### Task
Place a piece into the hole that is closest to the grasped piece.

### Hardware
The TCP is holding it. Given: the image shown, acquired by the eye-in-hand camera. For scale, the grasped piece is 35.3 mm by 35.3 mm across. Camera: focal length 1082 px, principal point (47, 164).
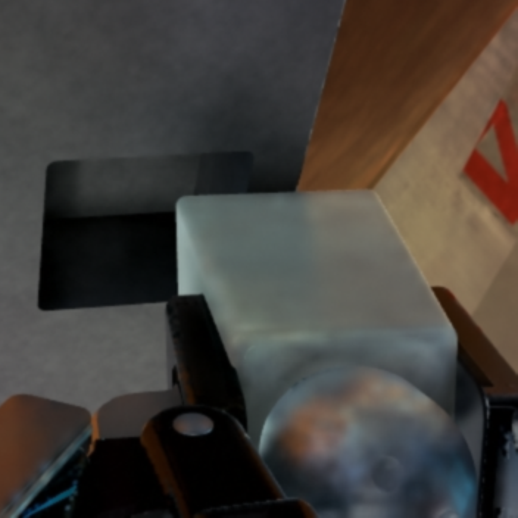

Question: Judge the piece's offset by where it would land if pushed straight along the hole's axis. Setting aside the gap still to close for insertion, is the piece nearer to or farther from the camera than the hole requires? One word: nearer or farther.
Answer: farther

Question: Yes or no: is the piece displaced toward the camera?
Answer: No

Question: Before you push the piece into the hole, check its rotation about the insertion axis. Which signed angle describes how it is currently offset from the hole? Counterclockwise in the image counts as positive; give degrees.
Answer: +4.6°

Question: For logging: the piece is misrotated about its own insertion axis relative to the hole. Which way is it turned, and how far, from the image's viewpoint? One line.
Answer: counterclockwise 4.6 degrees

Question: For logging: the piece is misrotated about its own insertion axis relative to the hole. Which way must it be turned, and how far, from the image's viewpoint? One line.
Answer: clockwise 4.6 degrees

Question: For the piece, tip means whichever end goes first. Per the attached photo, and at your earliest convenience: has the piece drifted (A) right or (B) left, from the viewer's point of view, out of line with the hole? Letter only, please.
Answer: A

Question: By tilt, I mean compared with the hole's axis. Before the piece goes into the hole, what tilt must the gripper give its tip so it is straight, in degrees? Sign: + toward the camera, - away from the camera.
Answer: +27.7°

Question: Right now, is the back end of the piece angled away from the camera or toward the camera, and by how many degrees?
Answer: Toward the camera, 27.7 degrees

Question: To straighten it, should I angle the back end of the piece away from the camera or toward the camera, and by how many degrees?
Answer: Away from the camera, 27.7 degrees
